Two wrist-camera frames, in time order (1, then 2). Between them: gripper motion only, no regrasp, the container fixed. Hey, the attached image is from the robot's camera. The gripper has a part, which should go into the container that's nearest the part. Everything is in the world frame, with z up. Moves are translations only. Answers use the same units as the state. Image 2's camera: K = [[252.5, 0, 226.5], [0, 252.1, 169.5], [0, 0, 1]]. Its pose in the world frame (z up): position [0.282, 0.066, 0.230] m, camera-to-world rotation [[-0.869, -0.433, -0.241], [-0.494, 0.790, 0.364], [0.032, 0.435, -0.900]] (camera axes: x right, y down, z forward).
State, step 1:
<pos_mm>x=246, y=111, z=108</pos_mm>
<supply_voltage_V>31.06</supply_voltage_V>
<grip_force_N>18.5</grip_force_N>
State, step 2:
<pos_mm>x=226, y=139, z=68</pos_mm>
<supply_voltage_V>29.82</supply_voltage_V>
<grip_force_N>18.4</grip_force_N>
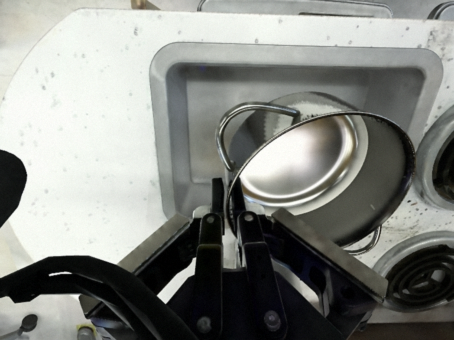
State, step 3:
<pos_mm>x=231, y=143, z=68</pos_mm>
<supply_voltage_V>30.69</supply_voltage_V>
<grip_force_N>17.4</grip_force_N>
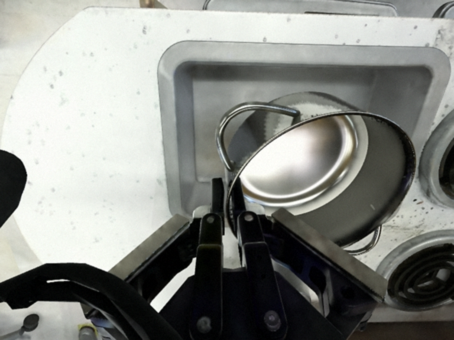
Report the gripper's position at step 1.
x=246, y=111, z=108
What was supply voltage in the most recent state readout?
30.69 V
